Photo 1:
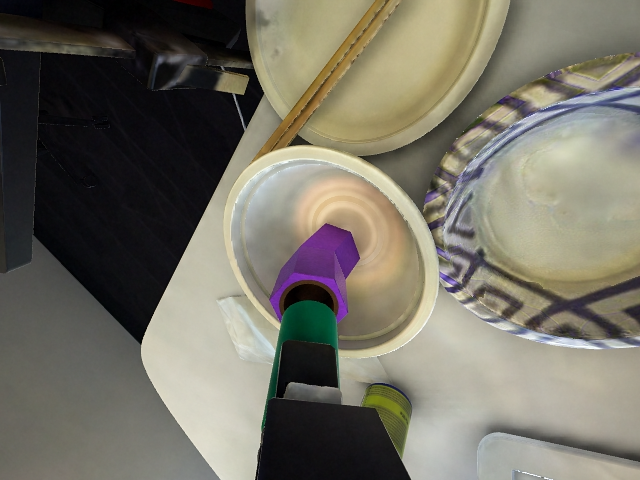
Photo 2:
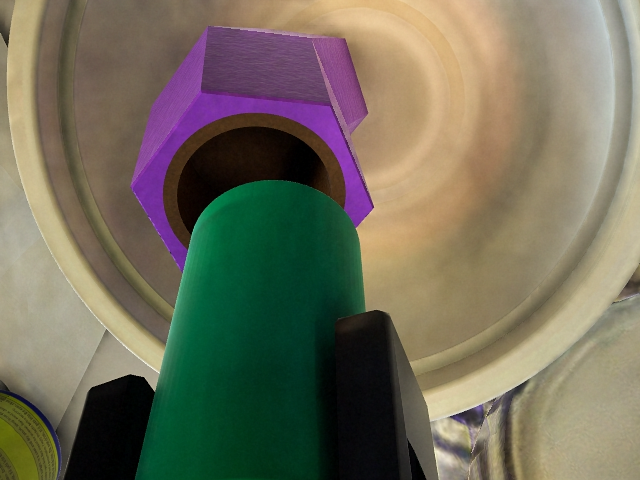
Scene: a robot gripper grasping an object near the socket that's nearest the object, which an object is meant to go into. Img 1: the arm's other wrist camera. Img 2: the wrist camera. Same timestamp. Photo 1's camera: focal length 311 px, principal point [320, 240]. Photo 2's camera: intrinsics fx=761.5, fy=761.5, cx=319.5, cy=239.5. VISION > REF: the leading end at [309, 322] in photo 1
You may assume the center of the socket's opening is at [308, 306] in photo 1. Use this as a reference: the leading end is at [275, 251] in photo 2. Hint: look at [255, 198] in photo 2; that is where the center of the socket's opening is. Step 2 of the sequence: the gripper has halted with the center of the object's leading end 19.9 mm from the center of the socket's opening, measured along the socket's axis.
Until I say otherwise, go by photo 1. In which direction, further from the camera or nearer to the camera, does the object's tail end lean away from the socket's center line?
Further

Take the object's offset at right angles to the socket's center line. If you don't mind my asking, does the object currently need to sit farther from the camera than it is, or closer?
farther

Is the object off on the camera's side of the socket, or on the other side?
the camera's side

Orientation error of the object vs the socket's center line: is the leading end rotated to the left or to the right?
Left

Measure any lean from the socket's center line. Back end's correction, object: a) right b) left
b
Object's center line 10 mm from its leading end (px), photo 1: [308, 335]
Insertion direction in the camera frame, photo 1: [0.04, -0.33, 0.94]
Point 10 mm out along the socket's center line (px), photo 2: [256, 223]
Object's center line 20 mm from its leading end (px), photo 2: [270, 328]
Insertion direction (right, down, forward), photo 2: [-0.10, -0.50, 0.86]
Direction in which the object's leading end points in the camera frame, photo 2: [-0.01, -0.57, 0.82]
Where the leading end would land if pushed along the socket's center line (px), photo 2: [271, 199]
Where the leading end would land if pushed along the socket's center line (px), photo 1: [311, 302]

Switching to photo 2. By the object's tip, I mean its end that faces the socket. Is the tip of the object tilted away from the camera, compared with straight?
No

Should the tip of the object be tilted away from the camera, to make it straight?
Yes

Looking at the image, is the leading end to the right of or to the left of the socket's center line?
Right

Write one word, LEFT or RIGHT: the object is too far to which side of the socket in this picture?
RIGHT
